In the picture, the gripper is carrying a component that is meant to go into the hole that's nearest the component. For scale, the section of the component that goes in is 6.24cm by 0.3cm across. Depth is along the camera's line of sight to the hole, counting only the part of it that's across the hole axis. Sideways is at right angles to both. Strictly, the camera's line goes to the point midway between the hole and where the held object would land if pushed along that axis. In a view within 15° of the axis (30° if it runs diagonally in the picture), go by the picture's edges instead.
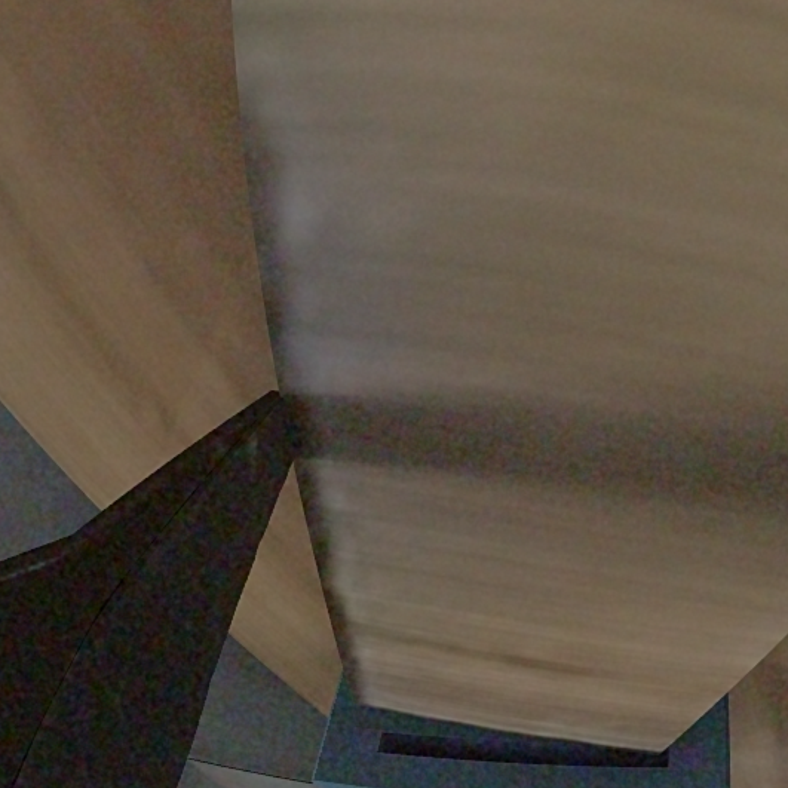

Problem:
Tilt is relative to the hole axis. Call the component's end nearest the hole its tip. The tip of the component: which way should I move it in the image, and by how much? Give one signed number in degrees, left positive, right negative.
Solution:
-13°
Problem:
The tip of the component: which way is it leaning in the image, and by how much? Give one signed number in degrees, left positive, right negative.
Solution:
13°
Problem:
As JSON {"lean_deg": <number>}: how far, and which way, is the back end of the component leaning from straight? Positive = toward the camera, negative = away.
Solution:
{"lean_deg": 14}
